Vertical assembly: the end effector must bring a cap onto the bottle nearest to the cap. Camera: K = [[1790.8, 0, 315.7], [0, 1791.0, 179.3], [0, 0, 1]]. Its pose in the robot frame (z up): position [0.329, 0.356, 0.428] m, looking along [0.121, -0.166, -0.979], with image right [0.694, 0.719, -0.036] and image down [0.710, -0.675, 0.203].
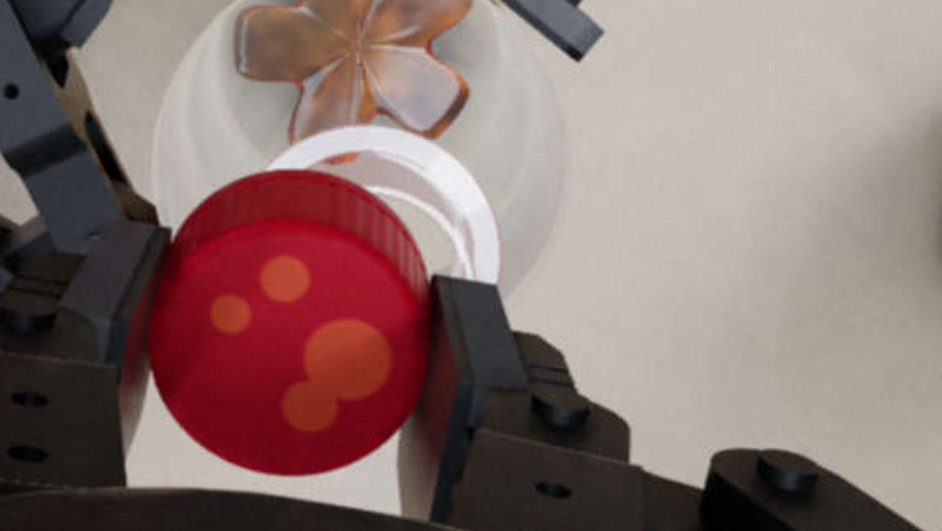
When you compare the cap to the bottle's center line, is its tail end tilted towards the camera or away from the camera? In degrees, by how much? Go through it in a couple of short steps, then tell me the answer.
Leading end at (295, 295)
10 mm back along its center line: (289, 332)
If it were straight, that would be at (290, 321)
The difference has a component of 11.4 px away from the camera
At about 9.26 px/mm, that's 11.4 / 9.26 = 1.2 mm
Its tail end leans asin(1.2 / 10) = 7° that way, so its leading end points towards the camera
=> away, 7°
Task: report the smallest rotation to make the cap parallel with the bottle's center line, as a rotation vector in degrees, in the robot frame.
[-5, -4, 0]
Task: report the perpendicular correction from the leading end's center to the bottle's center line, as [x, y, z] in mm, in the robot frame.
[6.1, 5.0, 0.0]
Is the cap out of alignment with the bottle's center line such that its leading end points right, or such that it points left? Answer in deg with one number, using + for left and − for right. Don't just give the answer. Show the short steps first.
Leading end at (295, 295)
10 mm back along its center line: (289, 332)
If it were straight, that would be at (290, 321)
The difference has a component of 0.2 px left
At about 9.62 px/mm, that's 0.2 / 9.62 = 0.0 mm
Its tail end leans asin(0.0 / 10) = 0° that way
=> 0
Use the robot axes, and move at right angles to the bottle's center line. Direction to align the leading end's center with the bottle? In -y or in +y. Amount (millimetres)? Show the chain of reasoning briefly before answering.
Move right ≈ 7.8 mm, along [0.76, 0.65, 0.00]
Move away from the camera ≈ 0.1 mm, along [0.65, -0.76, 0.00]
y: 7.8 × 0.65 + 0.1 × -0.76 = 5.0 mm
=> +y, 5.0 mm
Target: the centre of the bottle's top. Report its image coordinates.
(366, 291)
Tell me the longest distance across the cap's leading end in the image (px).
269 px
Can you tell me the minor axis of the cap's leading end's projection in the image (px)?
247 px
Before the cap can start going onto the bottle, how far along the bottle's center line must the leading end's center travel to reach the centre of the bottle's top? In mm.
5.3 mm
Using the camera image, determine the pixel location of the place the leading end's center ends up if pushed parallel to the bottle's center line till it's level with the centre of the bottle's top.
(297, 282)
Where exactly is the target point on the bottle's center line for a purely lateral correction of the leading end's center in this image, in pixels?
(366, 304)
